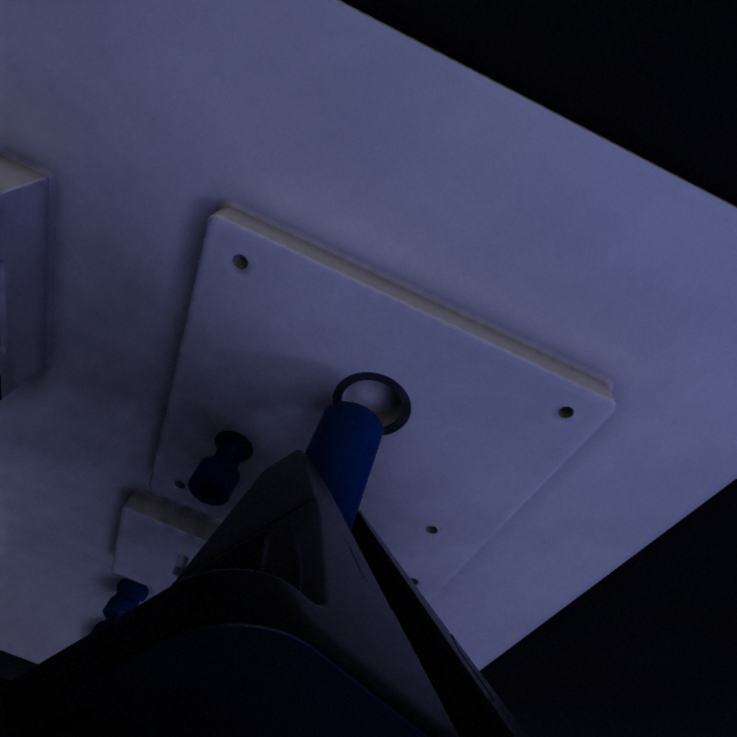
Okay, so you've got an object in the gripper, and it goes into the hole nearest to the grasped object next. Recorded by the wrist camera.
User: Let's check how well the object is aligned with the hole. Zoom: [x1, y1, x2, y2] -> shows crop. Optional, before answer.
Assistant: [260, 320, 470, 530]
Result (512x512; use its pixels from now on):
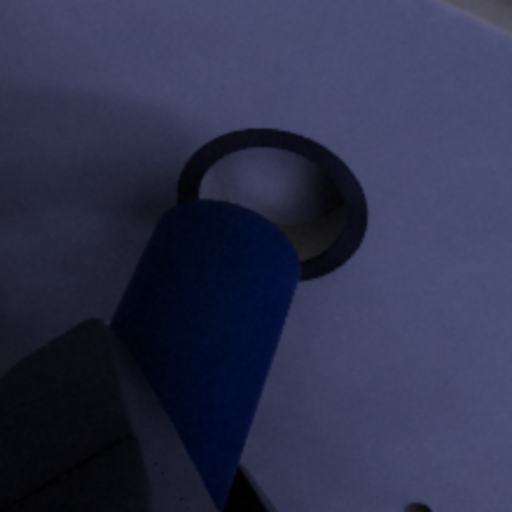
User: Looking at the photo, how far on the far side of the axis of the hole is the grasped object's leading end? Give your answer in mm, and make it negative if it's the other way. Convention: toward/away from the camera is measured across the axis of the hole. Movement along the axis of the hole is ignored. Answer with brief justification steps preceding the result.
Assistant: Leading end at (227,252), hole at (271,209)
Gap along the axis ≈ 11.8 mm
Pushed straight in, it lands at (248,185)
Its miss has a component of 16.4 px toward the camera
Scale that way ≈ 6.88 px/mm
Offset = 16.4 / 6.88 = 2.4 mm
Final answer: -2.4
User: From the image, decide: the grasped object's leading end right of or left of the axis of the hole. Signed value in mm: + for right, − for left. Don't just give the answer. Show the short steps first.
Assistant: Leading end at (227,252), hole at (271,209)
Gap along the axis ≈ 11.8 mm
Pushed straight in, it lands at (248,185)
Its miss has a component of 28.7 px left
Scale that way ≈ 8.8 px/mm
Offset = 28.7 / 8.8 = 3.3 mm
Final answer: -3.3
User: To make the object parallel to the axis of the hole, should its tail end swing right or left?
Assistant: Right
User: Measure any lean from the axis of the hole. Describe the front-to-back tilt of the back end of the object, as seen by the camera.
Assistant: Leaning away from the camera
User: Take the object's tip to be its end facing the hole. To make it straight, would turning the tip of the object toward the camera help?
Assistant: No
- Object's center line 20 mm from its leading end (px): (166,406)
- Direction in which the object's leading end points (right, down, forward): [0.26, -0.64, 0.72]
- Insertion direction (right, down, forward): [0.17, -0.55, 0.82]
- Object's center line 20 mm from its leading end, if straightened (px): (184,391)
